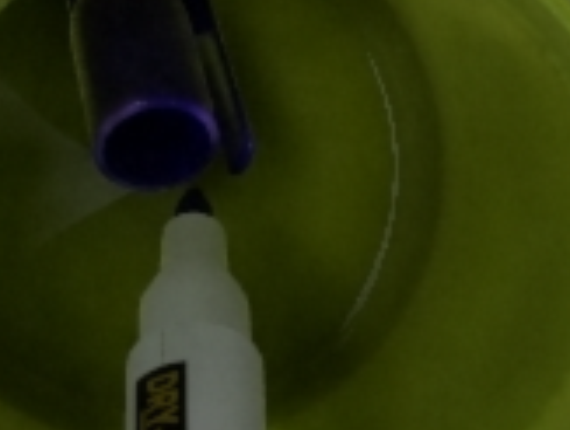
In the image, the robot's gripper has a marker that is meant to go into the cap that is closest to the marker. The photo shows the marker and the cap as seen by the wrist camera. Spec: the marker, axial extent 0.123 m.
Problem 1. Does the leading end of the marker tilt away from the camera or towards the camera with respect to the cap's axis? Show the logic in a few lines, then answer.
If it were straight, the marker would be seen about 46° from end-on
It's seen about 43° from end-on
Its tail end leans 46 - 43 = 3° towards the camera, so its leading end points away from the camera
Final answer: away

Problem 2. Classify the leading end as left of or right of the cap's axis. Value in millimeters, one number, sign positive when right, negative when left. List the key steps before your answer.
Leading end at [193, 190], cap at [156, 147]
Gap along the axis ≈ 7.9 mm
Pushed straight in, it lands at [182, 144]
Its miss has a component of 25.6 px right
Scale that way ≈ 8.26 px/mm
Offset = 25.6 / 8.26 = 3.1 mm
Final answer: 3.1

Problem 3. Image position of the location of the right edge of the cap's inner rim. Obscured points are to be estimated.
[210, 135]

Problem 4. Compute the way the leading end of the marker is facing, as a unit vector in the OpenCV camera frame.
[-0.07, -0.77, 0.64]

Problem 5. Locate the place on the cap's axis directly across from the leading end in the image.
[167, 194]

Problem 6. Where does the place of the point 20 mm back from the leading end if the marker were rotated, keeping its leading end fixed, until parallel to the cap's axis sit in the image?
[223, 315]

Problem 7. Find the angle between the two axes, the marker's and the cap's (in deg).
10
